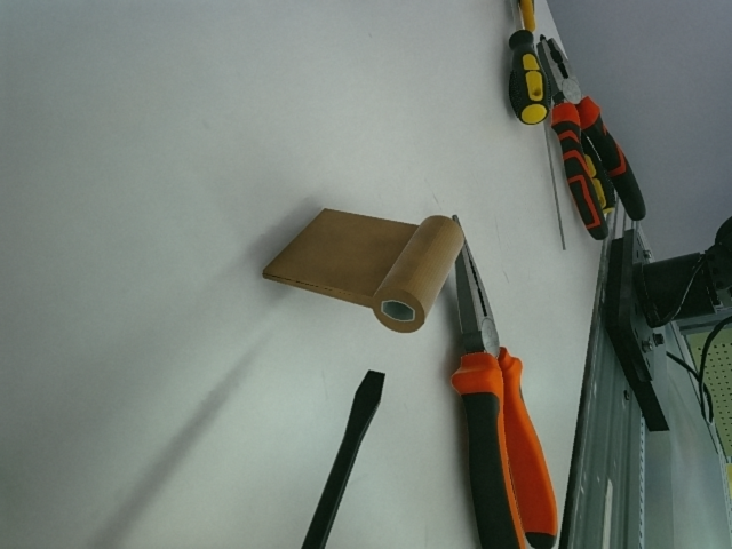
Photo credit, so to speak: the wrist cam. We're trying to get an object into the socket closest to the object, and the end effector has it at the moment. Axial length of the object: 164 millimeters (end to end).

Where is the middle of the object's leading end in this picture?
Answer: (377, 372)

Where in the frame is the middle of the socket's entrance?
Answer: (397, 310)

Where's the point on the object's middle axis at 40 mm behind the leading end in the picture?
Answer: (327, 508)

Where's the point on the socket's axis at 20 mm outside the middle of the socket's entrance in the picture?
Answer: (371, 357)

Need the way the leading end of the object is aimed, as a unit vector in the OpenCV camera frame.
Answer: [0.28, -0.59, 0.75]

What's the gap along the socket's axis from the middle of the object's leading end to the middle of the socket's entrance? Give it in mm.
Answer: 14.5 mm

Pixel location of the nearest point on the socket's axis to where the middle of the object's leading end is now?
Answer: (379, 343)

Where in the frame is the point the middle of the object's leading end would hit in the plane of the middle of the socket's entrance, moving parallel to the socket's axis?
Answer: (395, 339)

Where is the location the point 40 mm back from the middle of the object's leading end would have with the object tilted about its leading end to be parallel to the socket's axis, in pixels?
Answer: (309, 497)

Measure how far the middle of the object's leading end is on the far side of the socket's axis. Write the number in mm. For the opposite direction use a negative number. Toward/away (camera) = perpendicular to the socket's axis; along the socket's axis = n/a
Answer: +10.3

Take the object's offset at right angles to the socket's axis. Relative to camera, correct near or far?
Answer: Near

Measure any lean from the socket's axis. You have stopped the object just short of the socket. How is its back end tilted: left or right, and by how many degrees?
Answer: Right, 7°

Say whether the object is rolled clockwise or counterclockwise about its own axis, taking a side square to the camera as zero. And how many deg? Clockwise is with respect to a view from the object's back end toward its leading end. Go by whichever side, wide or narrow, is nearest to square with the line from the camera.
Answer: Counterclockwise, 12°

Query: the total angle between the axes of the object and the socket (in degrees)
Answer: 7°

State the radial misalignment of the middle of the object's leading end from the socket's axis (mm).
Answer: 10.8 mm
